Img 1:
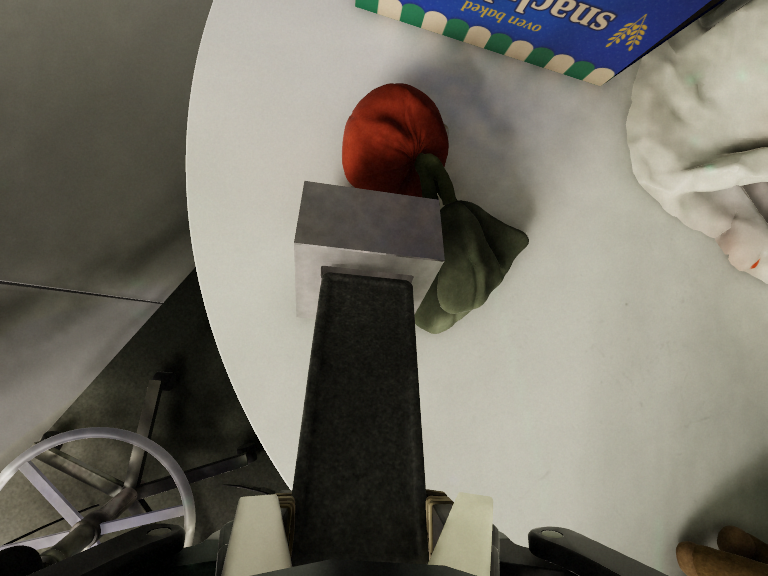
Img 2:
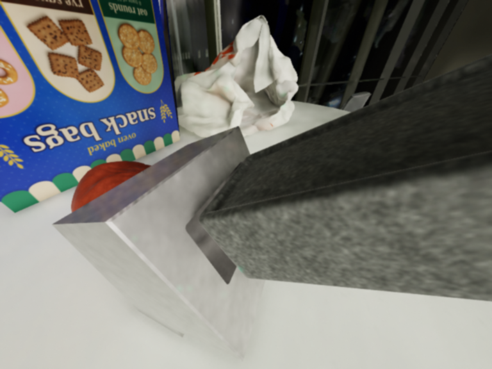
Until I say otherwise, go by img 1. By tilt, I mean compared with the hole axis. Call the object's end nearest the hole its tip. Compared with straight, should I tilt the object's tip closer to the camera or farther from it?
Closer to the camera.
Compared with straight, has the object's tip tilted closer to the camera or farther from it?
Farther from the camera.
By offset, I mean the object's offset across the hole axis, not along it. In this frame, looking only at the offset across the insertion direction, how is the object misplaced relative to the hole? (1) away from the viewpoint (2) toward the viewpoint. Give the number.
2
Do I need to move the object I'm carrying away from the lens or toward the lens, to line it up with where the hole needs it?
I need to move it away from the lens.
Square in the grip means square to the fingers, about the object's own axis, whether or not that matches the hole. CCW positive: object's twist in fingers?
-6°
